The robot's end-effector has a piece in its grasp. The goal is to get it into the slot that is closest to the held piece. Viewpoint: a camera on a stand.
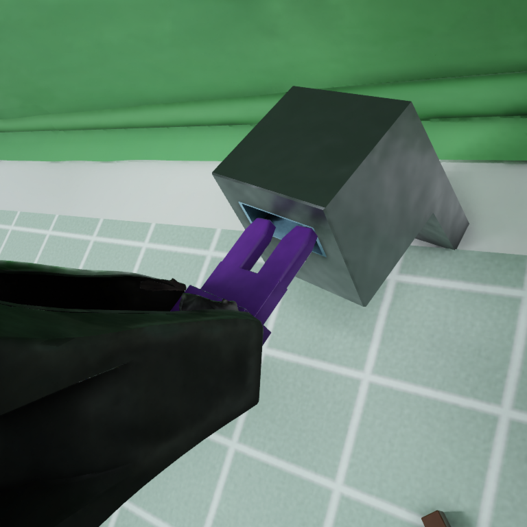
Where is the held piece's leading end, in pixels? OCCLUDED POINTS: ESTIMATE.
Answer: x=286, y=225
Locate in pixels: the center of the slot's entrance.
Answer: x=281, y=228
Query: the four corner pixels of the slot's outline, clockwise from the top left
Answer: x=241, y=203, x=310, y=227, x=323, y=255, x=256, y=229
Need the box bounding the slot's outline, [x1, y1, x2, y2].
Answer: [241, 203, 323, 255]
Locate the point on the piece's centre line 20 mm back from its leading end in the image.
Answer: x=244, y=285
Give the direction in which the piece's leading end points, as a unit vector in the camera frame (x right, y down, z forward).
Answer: [0.56, -0.79, 0.25]
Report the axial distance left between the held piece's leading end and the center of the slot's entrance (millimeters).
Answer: 2.2 mm
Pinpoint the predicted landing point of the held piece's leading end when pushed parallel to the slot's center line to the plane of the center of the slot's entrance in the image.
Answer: x=291, y=219
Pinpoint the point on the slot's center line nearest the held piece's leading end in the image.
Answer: x=276, y=234
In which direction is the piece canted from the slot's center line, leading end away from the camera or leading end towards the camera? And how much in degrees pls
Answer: towards, 4°
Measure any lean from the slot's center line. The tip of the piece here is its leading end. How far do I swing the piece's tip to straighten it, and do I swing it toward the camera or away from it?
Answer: 4°, away from the camera
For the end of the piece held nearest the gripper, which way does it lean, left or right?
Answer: right
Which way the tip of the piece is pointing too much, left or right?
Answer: It points too much to the left.
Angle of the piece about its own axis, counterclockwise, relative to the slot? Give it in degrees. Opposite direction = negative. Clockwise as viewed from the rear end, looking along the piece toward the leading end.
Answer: 12
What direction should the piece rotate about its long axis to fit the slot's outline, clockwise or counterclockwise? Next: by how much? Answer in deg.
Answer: clockwise, 12°
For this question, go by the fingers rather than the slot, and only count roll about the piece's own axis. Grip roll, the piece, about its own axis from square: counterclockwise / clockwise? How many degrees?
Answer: counterclockwise, 2°
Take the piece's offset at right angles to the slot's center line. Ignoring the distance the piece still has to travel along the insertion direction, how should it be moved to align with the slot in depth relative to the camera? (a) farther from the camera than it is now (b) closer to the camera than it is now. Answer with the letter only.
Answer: a
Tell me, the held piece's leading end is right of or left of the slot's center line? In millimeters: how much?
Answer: right, 0.7 mm
